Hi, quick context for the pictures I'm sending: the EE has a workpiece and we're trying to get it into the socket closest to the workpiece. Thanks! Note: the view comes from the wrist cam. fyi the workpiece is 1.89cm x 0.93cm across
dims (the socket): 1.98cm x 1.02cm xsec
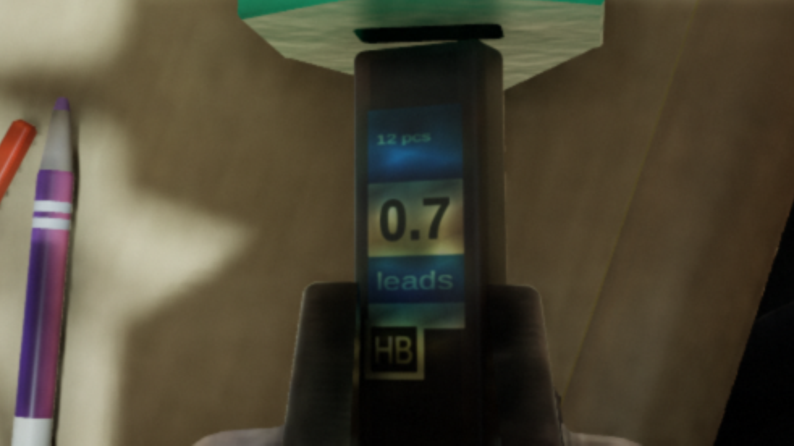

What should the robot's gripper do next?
Twist the workpiece 17° clockwise, as seen from its tail end. Then slide it straight in.

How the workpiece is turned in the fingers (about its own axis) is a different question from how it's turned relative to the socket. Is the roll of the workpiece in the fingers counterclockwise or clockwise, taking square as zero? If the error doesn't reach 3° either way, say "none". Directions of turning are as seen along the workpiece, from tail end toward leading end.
Counterclockwise

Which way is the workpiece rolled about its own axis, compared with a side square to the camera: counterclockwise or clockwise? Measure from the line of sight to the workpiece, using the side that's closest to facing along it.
Counterclockwise
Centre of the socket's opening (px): (429, 33)
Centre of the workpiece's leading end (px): (428, 49)
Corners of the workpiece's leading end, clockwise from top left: (350, 49), (480, 36), (505, 49), (379, 62)
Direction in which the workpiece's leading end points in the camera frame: [0.00, -0.98, 0.18]
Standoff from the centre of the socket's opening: 2.2 mm
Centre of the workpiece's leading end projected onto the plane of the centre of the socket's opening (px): (427, 33)
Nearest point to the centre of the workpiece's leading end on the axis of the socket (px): (429, 49)
